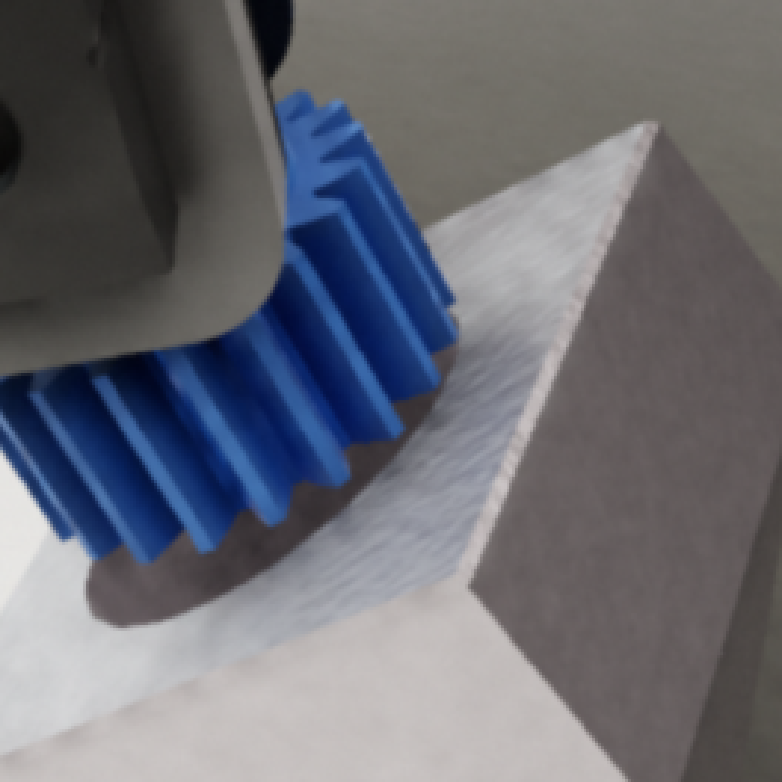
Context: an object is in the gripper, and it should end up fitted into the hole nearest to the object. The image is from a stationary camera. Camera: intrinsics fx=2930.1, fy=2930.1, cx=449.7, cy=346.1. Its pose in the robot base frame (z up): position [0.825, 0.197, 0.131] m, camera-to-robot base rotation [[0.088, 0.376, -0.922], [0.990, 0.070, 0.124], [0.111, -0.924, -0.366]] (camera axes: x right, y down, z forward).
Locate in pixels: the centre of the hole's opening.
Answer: [269, 457]
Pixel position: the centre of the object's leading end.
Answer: [249, 403]
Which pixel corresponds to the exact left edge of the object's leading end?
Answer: [54, 532]
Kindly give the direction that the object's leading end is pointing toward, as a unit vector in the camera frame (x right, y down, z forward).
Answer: [0.42, 0.76, 0.49]
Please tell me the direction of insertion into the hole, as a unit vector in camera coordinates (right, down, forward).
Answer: [0.58, 0.73, 0.35]
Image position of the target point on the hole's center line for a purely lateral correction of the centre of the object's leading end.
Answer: [219, 398]
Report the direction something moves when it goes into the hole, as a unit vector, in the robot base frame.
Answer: [0.00, 0.67, -0.74]
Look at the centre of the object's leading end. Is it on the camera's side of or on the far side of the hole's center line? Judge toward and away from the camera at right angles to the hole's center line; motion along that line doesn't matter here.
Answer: camera's side
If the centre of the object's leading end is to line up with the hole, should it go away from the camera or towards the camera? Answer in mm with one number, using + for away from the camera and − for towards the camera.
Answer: 3.5
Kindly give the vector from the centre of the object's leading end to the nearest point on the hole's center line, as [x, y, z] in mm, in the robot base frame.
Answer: [-3.2, -1.3, -1.2]
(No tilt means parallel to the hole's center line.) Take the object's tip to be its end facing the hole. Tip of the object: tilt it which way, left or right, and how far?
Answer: 7° to the right
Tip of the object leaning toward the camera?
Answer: No
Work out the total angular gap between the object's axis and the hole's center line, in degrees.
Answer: 12°
